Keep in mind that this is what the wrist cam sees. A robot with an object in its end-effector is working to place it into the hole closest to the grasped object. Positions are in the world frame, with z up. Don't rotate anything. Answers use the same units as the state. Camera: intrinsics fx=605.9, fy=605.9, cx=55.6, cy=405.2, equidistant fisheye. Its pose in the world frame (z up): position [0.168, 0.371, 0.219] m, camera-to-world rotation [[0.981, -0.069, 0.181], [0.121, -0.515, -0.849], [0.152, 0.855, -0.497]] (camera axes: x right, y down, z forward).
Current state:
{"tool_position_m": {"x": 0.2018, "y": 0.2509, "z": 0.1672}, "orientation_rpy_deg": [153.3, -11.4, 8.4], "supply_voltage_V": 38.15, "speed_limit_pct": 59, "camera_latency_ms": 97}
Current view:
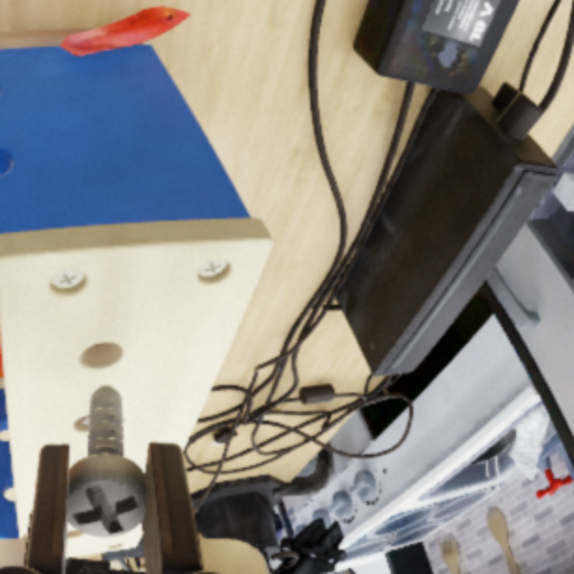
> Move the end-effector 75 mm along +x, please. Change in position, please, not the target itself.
{"x": 0.0750, "y": 0.0000, "z": 0.0000}
